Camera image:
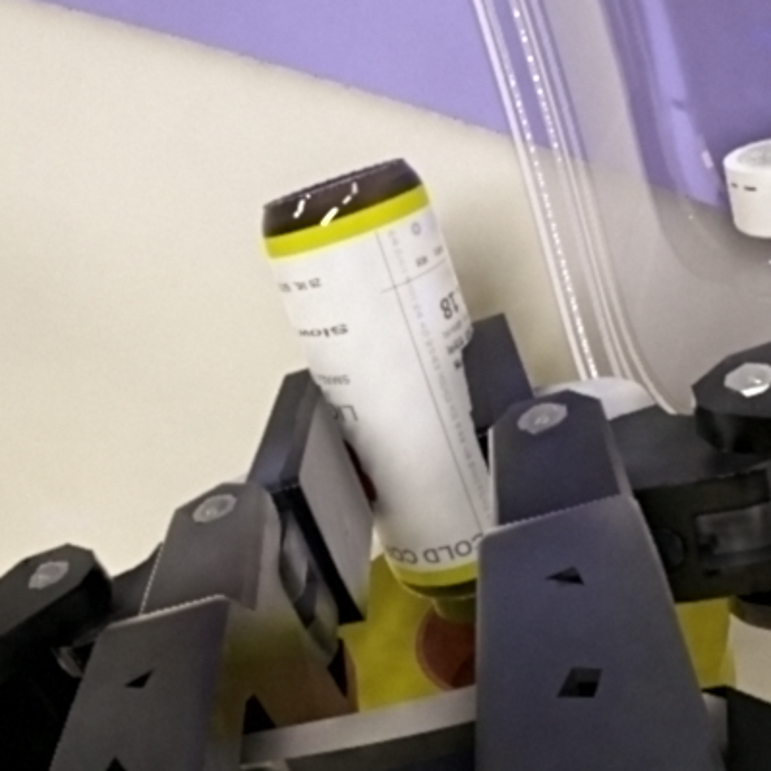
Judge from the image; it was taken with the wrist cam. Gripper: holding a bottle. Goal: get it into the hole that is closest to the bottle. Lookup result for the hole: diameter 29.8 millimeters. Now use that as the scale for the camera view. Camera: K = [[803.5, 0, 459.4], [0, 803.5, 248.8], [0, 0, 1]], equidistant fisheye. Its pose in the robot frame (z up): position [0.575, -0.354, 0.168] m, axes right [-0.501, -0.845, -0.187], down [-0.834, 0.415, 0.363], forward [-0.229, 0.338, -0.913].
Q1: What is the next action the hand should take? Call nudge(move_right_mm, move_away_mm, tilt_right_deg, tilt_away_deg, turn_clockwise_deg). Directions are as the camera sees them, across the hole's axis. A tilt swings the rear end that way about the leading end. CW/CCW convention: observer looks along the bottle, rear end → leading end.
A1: nudge(1.8, 0.3, 1, -8, 0)
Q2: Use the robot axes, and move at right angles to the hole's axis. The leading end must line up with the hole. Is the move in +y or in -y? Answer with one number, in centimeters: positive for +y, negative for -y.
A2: -0.2
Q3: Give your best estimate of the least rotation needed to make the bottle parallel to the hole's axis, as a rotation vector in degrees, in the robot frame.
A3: [-2, -6, -4]
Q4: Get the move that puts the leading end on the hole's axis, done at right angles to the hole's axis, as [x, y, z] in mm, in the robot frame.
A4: [-0.4, -1.5, -0.9]
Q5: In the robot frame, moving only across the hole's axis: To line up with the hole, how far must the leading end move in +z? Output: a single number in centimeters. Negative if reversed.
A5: -0.1
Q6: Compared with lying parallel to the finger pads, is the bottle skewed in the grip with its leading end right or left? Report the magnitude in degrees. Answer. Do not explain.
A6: 0°
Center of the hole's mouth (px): (505, 627)
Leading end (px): (481, 592)
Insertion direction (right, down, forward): [0.26, 0.91, 0.31]
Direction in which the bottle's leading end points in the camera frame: [0.30, 0.94, 0.18]
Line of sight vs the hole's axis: 45°
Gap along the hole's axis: 1.0 cm
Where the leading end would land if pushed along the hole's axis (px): (496, 631)
